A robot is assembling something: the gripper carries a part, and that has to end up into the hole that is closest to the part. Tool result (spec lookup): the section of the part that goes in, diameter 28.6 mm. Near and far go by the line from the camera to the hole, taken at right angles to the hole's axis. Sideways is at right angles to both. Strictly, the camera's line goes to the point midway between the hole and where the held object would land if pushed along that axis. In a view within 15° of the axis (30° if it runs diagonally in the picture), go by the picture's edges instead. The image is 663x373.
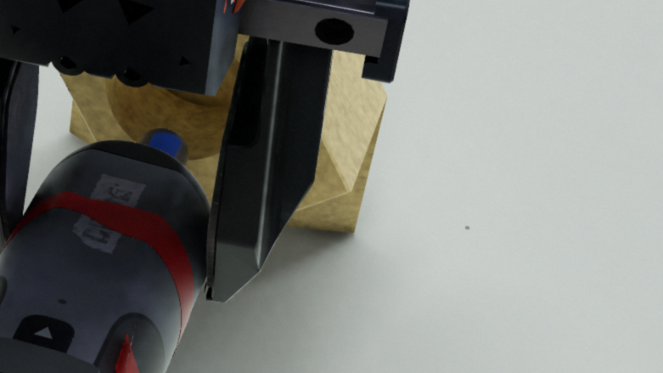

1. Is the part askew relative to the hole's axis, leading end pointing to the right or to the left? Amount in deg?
Left, 0.9°
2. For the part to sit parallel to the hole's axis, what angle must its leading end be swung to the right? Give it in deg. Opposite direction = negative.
0.9
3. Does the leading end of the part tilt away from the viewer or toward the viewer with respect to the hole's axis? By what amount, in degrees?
Away, 0.5°
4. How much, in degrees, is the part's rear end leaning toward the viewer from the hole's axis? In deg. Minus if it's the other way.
0.5
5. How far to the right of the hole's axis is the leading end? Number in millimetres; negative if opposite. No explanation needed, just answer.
3.1
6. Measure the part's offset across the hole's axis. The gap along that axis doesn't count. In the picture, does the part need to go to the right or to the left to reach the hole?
It needs to go to the left.
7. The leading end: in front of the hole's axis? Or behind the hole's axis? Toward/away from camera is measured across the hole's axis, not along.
Behind
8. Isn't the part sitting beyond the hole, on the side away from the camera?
Yes
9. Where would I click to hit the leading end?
[163, 151]
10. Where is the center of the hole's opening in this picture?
[178, 93]
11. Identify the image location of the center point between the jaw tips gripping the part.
[116, 271]
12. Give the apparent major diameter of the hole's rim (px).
150 px
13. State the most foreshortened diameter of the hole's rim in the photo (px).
129 px
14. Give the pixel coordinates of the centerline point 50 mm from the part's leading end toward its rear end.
[103, 270]
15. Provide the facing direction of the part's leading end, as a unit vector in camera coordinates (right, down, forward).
[0.15, -0.45, 0.88]
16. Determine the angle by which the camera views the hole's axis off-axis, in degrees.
27.7°
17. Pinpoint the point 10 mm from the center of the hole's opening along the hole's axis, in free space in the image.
[166, 113]
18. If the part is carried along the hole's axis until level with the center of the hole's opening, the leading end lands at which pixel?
[188, 105]
